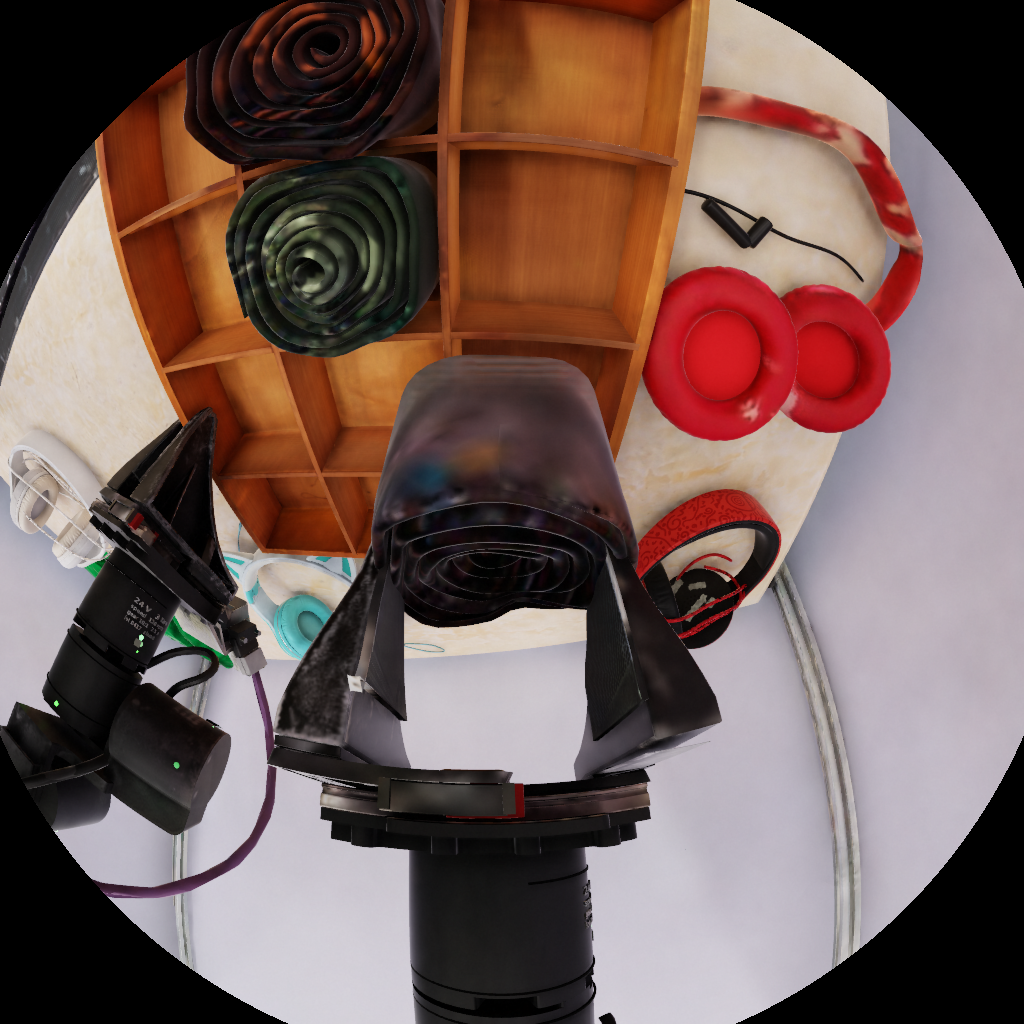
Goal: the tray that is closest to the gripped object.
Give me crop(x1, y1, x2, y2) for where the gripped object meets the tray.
crop(240, 250, 670, 680)
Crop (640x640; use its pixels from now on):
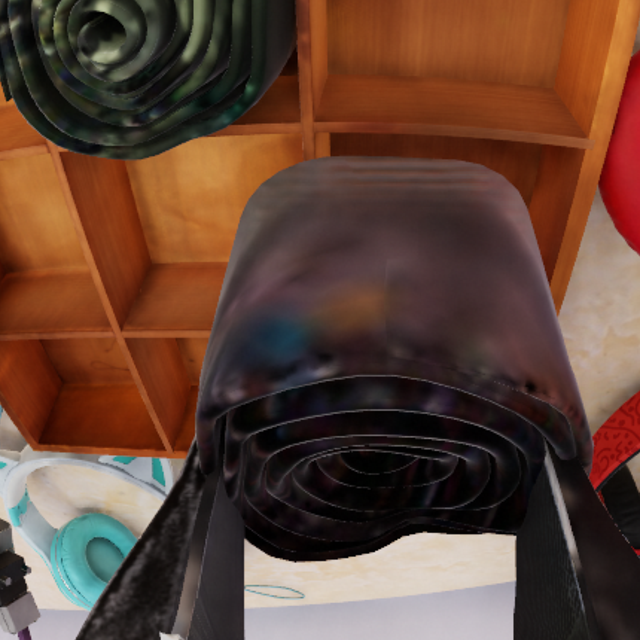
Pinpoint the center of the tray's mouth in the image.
(442, 246)
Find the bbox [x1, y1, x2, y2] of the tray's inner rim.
[313, 132, 587, 336]
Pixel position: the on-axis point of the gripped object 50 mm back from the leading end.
(385, 423)
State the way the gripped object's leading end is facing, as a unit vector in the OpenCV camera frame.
[-0.03, -0.82, 0.57]
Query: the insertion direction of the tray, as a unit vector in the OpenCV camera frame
[-0.03, -0.76, 0.65]
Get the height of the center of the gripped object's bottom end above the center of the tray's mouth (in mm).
25.2 mm
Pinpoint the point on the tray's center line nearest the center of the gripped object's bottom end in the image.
(448, 295)
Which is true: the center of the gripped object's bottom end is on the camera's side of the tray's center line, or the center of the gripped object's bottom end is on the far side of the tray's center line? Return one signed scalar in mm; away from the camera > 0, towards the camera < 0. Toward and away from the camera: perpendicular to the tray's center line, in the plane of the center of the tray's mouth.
-9.2
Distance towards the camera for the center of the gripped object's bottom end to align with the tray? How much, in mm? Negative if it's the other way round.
-9.2
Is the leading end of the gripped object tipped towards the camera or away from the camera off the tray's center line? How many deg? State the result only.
Towards, 5 degrees
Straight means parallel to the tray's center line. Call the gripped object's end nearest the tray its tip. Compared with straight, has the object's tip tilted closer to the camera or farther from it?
Closer to the camera.
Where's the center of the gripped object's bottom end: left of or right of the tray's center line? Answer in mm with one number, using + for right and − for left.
-18.7
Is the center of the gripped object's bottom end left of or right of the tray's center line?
Left
